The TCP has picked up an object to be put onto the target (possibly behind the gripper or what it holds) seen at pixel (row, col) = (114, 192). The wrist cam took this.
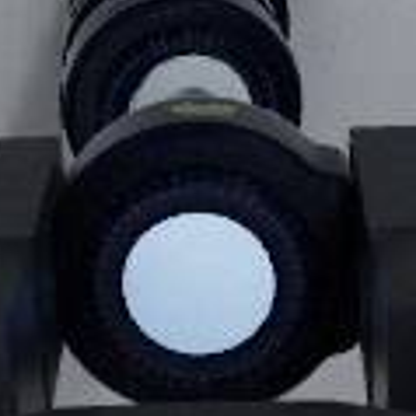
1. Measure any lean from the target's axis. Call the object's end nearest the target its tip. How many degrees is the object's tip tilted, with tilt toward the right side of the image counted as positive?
5°

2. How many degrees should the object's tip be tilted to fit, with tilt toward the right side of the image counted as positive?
-5°

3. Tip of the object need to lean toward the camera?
Yes

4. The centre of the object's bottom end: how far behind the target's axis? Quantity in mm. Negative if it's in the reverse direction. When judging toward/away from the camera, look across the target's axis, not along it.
0
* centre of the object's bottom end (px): (211, 236)
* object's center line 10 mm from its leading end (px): (209, 275)
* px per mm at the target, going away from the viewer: 7.9
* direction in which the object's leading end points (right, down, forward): [0.01, -0.27, 0.96]
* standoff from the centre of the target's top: 35 mm
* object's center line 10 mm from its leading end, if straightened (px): (220, 281)
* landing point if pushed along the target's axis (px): (186, 113)
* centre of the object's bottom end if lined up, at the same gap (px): (219, 237)
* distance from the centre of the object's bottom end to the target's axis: 1 mm
